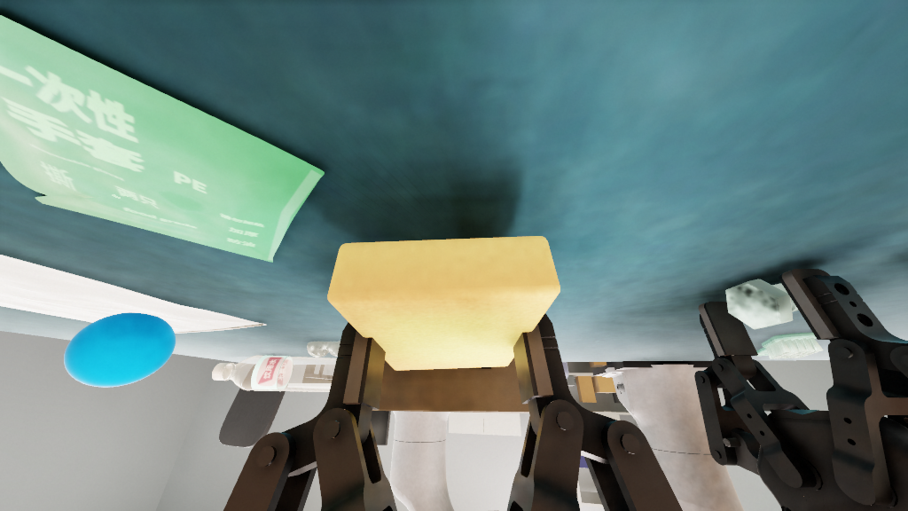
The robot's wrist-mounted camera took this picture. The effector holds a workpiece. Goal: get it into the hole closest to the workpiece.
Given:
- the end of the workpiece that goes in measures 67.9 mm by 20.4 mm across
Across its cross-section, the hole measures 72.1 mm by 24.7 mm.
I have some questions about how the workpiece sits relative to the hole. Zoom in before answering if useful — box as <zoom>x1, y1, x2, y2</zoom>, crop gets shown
<zoom>290, 230, 540, 480</zoom>
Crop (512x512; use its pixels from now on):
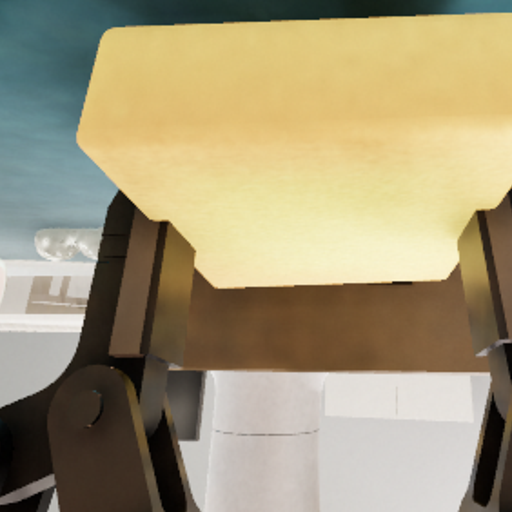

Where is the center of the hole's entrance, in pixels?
(315, 245)

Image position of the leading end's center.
(329, 248)

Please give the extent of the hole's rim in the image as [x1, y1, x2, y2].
[208, 208, 421, 284]

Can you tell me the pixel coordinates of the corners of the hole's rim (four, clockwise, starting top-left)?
(216, 208), (417, 209), (421, 284), (208, 282)

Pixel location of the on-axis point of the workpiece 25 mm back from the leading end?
(325, 223)

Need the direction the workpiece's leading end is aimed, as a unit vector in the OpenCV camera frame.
[0.03, 0.55, 0.83]

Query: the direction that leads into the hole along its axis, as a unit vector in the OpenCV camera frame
[0.03, 0.47, 0.88]

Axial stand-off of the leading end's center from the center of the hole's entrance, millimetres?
Unclear when looking along the axis: probably 20 to 41 mm. A side view would settle it.

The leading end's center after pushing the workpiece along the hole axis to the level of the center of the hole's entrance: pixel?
(333, 262)

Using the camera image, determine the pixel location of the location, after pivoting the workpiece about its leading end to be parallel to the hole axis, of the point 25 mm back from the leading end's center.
(325, 232)

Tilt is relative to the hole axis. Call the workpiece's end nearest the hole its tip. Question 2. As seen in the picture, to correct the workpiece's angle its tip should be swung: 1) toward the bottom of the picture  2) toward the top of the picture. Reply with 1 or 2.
2

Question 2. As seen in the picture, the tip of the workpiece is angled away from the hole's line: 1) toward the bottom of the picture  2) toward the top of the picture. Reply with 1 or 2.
1

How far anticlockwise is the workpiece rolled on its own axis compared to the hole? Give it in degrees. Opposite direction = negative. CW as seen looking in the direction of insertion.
3

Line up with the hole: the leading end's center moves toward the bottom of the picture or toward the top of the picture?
up

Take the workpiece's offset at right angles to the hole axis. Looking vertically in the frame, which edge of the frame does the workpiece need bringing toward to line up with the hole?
The top edge
